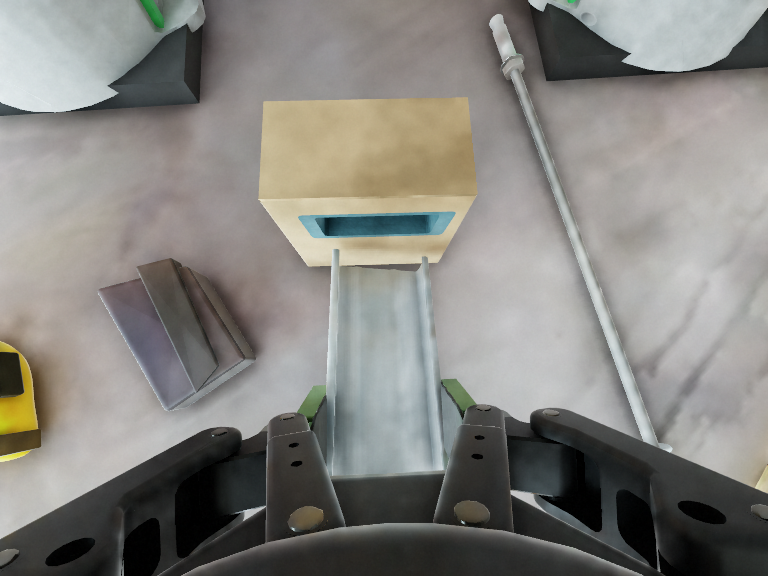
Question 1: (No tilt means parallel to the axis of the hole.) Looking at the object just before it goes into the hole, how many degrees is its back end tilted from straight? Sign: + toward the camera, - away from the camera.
+14°

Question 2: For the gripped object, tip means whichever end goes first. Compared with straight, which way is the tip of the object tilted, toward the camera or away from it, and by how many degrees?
Away from the camera, 14°

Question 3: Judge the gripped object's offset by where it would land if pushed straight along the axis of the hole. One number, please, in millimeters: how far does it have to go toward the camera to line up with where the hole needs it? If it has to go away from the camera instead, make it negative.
+24.1 mm

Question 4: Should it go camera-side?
Yes.

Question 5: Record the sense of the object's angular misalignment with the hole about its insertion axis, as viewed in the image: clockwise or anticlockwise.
clockwise

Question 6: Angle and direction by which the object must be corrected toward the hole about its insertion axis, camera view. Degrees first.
11° counterclockwise

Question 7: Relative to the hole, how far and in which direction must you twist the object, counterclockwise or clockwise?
Twist it 11° counterclockwise.

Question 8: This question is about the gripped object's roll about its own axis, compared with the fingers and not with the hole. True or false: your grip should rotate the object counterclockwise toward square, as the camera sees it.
True

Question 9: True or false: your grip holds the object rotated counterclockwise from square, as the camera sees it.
False
